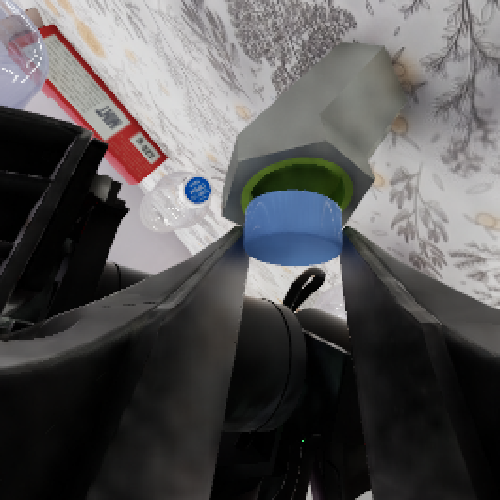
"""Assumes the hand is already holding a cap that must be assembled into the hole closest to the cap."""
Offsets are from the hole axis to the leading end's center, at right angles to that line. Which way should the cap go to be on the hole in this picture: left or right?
right

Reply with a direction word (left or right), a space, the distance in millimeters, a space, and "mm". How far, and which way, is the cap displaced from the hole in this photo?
left 2 mm

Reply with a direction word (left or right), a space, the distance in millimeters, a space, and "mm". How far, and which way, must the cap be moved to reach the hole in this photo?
right 2 mm

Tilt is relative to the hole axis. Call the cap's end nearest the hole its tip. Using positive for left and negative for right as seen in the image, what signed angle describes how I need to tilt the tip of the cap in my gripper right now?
9.6°

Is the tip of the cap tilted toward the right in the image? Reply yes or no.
yes

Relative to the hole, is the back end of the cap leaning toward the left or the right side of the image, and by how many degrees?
Toward the left side, 9.6 degrees

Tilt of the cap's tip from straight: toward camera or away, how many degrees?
Toward, 11.0°
